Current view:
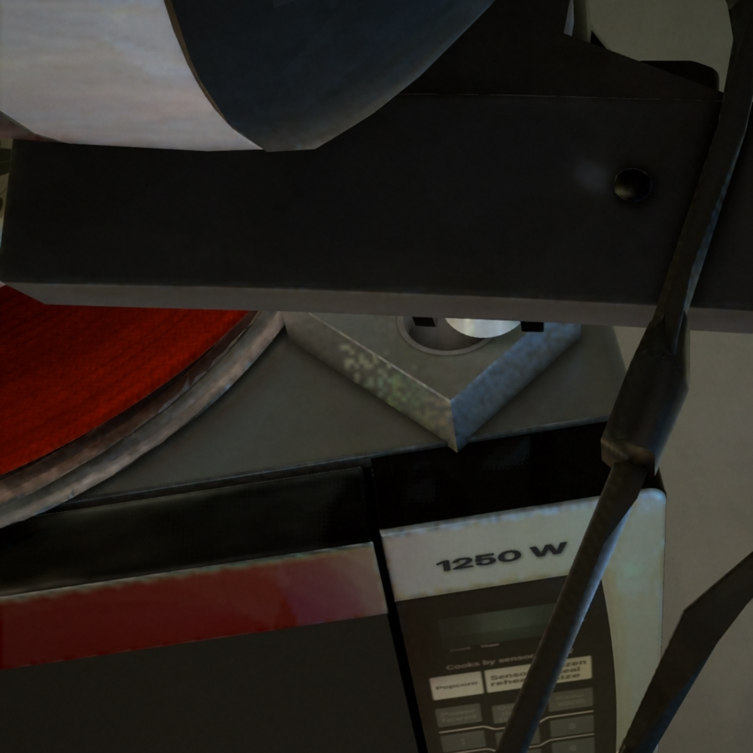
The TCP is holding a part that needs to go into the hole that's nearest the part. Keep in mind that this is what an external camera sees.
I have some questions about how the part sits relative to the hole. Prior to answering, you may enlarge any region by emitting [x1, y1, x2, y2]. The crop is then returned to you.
[340, 170, 600, 430]
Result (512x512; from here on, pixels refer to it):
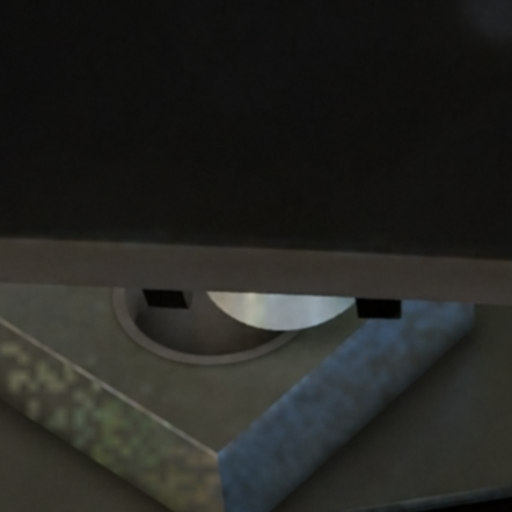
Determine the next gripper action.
Tilt the part's rear end 3° right and 15° to the far side, pivoting on its lower end. Shift the part 12.0 mm left and 2.7 mm to the far side. Then push it straight in.
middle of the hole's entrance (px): [218, 287]
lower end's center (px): [288, 251]
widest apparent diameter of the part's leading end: 187 px
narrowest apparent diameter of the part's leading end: 160 px
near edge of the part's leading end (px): [299, 332]
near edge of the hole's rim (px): [225, 354]
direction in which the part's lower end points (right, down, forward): [0.17, 0.45, 0.88]
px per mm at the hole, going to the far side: 4.3
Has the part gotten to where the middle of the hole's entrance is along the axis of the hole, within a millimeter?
no
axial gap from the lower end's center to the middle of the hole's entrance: 8.8 mm
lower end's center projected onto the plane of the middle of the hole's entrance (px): [292, 290]
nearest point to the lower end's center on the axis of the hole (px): [213, 248]
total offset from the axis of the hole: 12.3 mm
